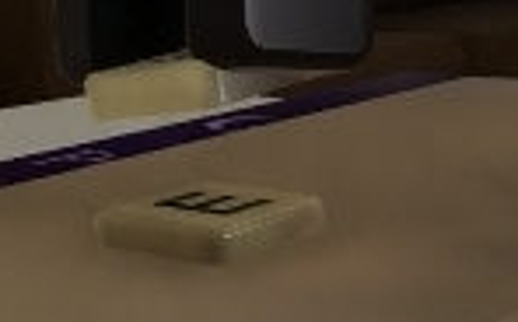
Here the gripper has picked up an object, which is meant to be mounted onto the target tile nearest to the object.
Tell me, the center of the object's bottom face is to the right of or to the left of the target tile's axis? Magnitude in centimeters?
0.0 cm
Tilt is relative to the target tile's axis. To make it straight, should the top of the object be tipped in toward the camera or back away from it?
It should be tipped 2 degrees in toward the camera.
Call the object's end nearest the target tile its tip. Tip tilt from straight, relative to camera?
2° toward the camera.
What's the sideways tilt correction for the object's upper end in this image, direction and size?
Right, 8°
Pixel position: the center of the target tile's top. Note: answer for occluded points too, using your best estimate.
(208, 203)
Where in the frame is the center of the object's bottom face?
(206, 98)
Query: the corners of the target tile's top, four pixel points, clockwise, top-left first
(87, 210), (202, 179), (330, 195), (215, 231)
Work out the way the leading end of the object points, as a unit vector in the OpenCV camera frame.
[0.20, 0.92, 0.33]
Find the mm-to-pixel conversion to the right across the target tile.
8.9
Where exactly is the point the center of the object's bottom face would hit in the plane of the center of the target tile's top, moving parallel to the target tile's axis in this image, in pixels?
(210, 202)
